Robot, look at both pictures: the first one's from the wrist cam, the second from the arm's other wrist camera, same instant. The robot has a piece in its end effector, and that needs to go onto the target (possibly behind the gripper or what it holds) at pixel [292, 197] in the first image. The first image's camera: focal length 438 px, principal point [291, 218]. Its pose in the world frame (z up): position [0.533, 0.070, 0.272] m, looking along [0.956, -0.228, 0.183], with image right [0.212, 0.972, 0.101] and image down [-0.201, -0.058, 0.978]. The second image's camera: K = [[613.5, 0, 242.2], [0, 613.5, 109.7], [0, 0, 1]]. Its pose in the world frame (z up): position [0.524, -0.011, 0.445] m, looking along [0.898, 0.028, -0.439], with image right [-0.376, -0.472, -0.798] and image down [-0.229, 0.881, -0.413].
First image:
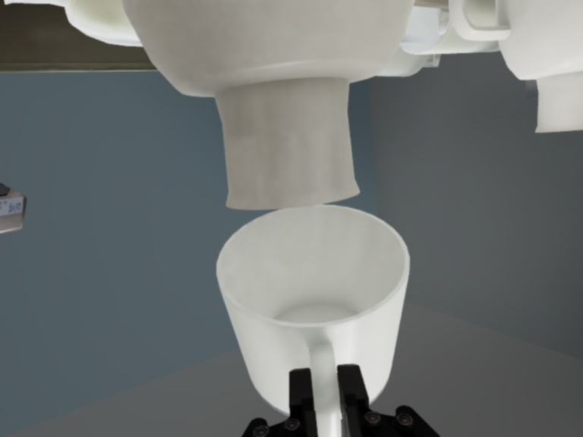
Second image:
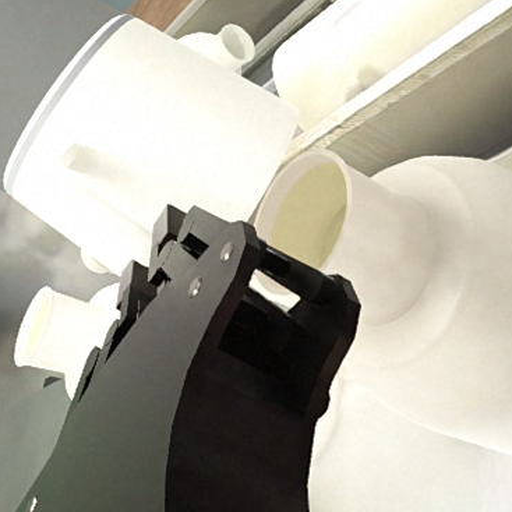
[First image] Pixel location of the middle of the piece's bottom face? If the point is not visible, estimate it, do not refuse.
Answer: [311, 254]

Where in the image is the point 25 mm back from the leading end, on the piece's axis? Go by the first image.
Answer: [314, 293]

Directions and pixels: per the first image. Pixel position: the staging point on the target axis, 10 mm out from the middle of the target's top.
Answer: [294, 218]

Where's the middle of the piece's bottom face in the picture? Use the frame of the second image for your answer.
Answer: [232, 206]

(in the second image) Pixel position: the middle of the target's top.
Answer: [297, 219]

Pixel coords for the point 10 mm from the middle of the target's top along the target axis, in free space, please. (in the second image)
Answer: [278, 210]

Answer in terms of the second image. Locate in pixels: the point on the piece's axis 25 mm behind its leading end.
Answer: [178, 171]

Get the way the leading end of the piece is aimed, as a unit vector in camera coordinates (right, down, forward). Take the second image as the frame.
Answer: [0.83, 0.55, 0.07]

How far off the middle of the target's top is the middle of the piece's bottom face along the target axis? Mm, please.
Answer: 28.6 mm

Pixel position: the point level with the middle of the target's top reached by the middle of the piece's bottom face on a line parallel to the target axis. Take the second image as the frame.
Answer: [288, 230]

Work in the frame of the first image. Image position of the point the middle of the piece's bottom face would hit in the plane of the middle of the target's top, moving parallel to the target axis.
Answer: [305, 195]

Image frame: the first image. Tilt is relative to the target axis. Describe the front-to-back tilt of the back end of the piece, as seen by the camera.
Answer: Leaning away from the camera

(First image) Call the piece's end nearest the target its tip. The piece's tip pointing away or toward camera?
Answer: toward
